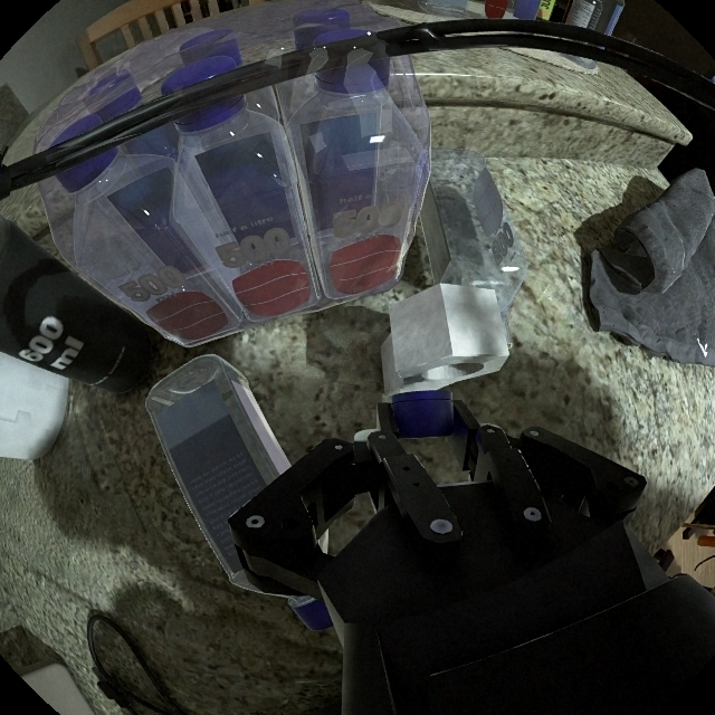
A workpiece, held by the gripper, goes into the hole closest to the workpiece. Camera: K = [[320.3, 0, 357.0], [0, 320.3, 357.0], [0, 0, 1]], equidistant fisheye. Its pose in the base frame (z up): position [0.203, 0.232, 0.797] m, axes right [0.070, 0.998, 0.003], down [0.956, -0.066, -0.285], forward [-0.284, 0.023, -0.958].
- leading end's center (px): [421, 395]
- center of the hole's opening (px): [452, 371]
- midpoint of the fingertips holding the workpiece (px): [419, 416]
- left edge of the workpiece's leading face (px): [391, 397]
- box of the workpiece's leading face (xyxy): [391, 390, 451, 399]
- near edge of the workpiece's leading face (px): [419, 390]
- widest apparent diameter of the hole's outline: 64 px
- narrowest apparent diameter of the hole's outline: 14 px
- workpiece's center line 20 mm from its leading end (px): [423, 434]
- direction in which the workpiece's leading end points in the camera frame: [-0.02, -0.96, 0.26]
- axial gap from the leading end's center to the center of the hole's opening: 10.3 mm
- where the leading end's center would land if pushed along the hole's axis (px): [419, 375]

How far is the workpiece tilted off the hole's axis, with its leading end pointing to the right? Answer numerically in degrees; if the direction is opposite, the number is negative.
+3

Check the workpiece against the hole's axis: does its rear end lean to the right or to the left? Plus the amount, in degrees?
left, 3°

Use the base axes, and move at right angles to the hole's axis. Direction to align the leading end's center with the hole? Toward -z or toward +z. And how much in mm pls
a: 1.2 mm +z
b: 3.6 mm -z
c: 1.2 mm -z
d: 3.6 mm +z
d

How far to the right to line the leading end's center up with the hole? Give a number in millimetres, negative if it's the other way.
+17.8

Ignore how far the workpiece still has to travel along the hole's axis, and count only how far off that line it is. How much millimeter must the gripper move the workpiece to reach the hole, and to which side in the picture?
17.8 mm to the right

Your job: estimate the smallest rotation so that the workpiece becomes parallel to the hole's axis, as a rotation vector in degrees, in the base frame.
[0, -1, 3]

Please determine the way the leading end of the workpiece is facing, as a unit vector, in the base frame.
[-1.00, 0.05, 0.02]

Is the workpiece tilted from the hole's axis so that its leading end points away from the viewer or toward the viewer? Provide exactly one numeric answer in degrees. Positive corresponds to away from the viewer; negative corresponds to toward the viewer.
-1
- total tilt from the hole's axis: 3°
